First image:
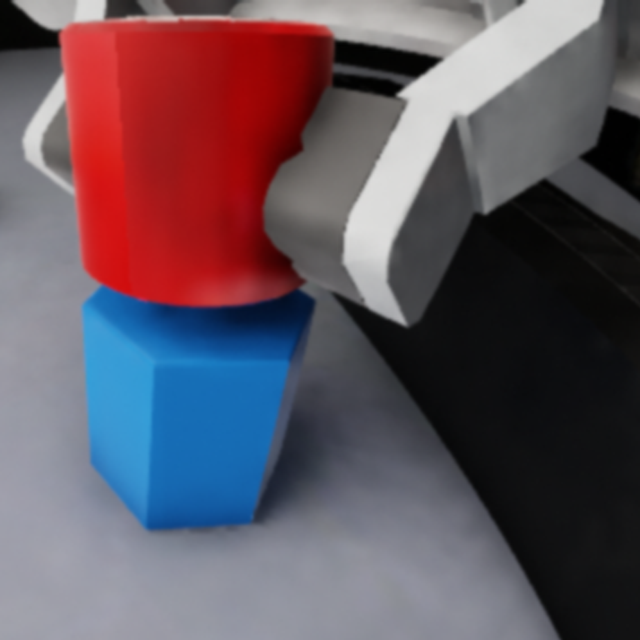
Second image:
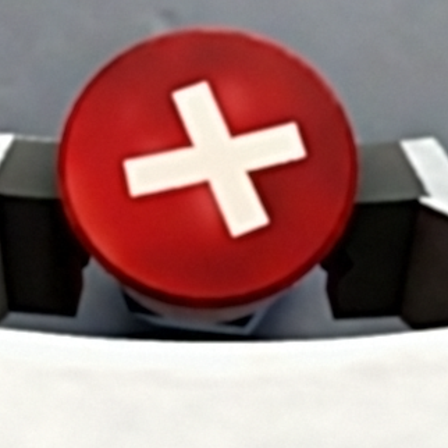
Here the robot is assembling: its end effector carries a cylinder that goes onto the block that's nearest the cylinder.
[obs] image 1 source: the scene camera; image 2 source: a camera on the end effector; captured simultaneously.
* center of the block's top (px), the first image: (203, 297)
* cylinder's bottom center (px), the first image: (199, 255)
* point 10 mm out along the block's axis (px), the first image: (208, 231)
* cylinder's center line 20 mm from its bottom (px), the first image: (198, 105)
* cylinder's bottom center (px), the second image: (204, 217)
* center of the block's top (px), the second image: (199, 226)
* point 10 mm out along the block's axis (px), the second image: (194, 213)
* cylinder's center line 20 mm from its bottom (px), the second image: (206, 183)
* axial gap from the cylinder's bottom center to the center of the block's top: 6.1 mm
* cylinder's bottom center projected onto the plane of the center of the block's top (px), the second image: (207, 225)
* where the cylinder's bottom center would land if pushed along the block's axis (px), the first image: (196, 294)
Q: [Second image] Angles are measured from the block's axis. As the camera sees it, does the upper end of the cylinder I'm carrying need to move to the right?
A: No
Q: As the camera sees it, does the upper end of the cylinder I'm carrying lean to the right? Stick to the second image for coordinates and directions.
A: Yes
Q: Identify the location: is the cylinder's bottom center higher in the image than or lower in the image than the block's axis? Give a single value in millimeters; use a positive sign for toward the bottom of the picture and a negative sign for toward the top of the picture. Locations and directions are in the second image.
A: -0.2
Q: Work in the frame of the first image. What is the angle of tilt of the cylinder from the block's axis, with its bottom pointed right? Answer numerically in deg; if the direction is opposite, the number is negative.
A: 3
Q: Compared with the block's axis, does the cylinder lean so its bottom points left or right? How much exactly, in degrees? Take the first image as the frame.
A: 3° right
